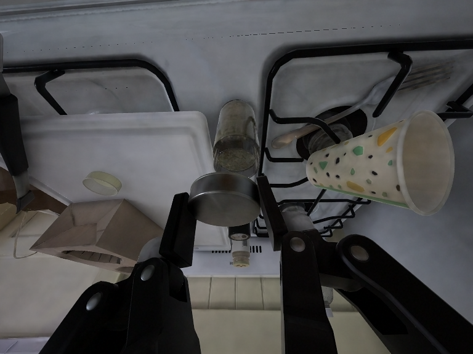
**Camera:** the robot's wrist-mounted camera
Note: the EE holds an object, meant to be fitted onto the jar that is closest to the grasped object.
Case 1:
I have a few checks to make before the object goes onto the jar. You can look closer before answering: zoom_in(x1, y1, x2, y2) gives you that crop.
zoom_in(170, 100, 290, 220)
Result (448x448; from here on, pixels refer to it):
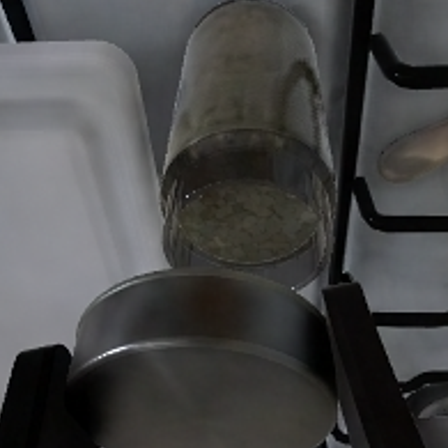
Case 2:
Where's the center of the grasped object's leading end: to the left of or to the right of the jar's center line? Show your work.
Leading end at [207, 351], jar at [247, 248]
Gap along the axis ≈ 32.2 mm
Pushed straight on, it lands at [215, 229]
Its miss has a component of 32.4 px left
Scale that way ≈ 4.51 px/mm
Offset = 32.4 / 4.51 = 7.2 mm
Answer: Left
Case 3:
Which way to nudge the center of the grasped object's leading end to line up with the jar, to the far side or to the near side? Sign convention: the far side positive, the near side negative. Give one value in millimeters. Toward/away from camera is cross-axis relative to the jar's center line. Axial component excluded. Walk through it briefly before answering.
Leading end at [207, 351], jar at [247, 248]
Gap along the axis ≈ 32.2 mm
Pushed straight on, it lands at [215, 229]
Its miss has a component of 16.9 px to the near side
Scale that way ≈ 3.3 px/mm
Offset = 16.9 / 3.3 = 5.1 mm
Answer: 5.1
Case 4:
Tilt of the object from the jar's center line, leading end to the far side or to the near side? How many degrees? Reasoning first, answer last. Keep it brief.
If it were straight, the object would be seen about 55° from end-on
It's seen about 56° from end-on
Its tail end leans 56 - 55 = 1° to the far side, so its leading end points to the near side
Answer: 1 deg to the near side
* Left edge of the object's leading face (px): [79, 345]
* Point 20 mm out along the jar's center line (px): [246, 317]
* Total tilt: 1 deg
